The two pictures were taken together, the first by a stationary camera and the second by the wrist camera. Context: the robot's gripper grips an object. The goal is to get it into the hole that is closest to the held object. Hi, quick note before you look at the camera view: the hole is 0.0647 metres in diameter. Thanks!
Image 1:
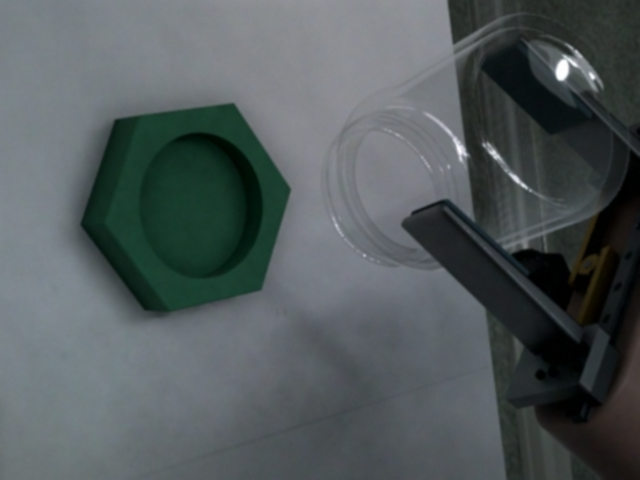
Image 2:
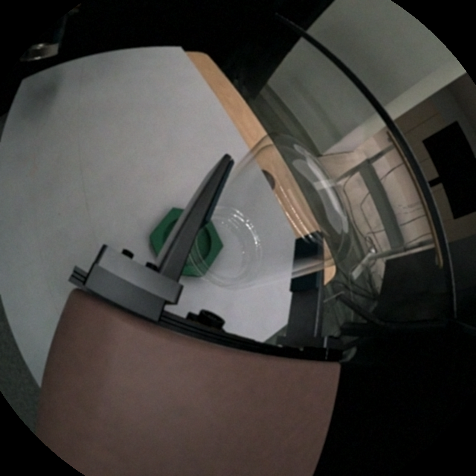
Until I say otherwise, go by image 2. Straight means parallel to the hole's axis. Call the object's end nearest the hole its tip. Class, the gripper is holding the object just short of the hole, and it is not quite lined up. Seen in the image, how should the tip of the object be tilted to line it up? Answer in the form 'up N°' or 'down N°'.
up 8°
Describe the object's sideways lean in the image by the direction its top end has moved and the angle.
Right, 12°
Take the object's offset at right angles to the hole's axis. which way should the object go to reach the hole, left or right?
left
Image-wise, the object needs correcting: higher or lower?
Higher
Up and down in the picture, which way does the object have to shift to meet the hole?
Up
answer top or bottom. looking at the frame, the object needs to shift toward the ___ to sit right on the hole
top
